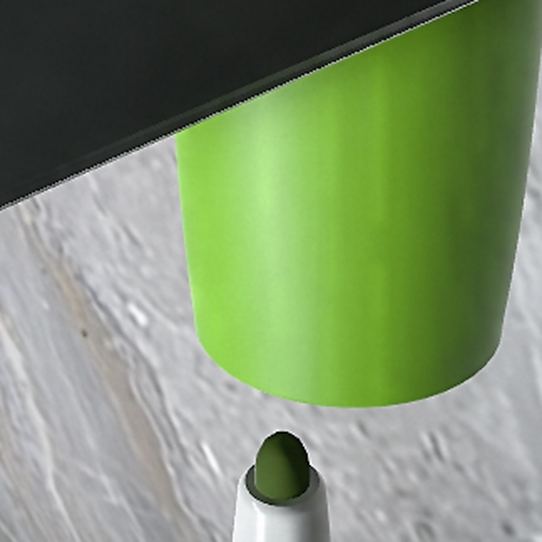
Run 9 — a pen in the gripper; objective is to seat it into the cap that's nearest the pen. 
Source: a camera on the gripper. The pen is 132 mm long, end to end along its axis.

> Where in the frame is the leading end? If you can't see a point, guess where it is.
[282, 435]

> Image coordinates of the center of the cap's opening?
[347, 319]

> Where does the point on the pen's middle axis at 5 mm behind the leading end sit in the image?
[281, 519]

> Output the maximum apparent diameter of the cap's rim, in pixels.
269 px

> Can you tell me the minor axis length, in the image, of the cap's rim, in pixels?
142 px

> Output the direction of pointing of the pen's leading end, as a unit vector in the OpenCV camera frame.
[0.00, -0.90, -0.44]

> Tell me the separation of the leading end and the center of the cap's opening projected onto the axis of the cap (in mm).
11.4 mm

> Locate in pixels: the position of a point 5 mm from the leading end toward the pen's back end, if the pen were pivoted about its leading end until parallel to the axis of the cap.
[282, 522]

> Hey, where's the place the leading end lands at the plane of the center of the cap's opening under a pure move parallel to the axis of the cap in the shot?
[281, 211]

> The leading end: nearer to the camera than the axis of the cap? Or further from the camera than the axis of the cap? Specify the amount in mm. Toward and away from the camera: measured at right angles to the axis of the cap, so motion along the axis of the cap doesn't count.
further, 8.5 mm

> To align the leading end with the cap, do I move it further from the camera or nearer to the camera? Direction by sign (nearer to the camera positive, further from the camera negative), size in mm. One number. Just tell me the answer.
8.5

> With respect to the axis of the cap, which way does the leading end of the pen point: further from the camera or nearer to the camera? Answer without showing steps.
nearer

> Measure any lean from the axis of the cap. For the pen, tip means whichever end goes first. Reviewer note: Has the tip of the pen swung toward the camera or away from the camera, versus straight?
The tip has swung 2° toward the camera.

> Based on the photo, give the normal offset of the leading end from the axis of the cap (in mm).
8.8 mm
